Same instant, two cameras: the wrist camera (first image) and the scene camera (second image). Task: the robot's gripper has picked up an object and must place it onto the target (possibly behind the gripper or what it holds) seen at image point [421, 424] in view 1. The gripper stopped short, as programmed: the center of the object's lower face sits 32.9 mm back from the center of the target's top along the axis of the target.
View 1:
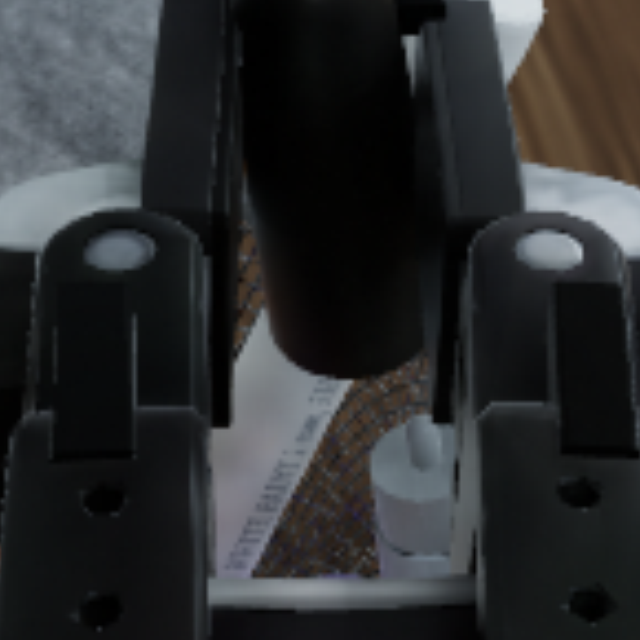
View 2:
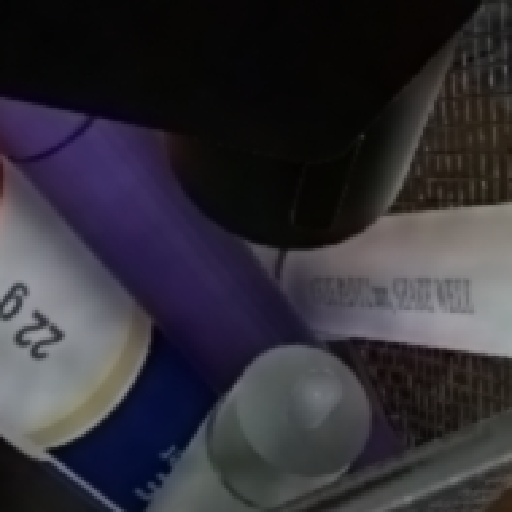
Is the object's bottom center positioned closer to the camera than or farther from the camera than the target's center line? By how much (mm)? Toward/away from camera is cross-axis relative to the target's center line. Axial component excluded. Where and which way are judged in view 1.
1.8 mm closer
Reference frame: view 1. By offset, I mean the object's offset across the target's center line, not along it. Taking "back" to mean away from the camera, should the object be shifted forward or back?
back
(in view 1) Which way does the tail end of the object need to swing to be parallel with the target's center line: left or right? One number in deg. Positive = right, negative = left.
1
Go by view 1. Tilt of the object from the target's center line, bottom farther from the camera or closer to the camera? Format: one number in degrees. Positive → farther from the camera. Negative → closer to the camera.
-11
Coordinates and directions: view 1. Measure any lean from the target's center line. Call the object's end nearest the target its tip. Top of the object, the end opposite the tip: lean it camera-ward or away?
Camera-ward
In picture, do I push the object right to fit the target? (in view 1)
Yes
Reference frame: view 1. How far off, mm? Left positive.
6.2 mm
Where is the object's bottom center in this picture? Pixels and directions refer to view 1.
[354, 312]
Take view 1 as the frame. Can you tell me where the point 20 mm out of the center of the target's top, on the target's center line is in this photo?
[415, 347]
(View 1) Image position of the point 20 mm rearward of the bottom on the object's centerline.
[337, 183]
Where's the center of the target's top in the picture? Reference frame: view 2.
[320, 383]
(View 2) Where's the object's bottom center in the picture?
[286, 138]
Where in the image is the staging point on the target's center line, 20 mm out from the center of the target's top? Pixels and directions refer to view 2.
[315, 291]
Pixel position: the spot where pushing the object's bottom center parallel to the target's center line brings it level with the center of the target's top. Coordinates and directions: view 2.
[301, 323]
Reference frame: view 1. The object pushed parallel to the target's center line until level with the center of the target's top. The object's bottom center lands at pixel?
[371, 442]
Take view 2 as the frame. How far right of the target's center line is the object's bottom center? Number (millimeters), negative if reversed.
-1.4
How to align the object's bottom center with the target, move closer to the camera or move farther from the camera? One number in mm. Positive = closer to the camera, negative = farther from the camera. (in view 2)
6.3
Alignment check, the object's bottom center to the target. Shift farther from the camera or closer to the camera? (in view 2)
closer
